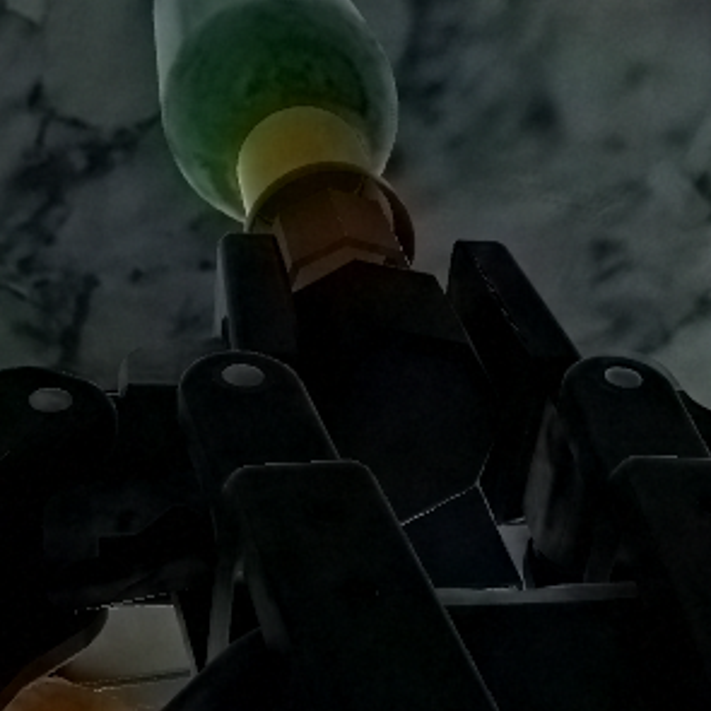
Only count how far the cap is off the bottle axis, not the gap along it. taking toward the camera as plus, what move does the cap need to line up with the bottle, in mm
-4.2 mm
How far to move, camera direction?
4.2 mm away from the camera.
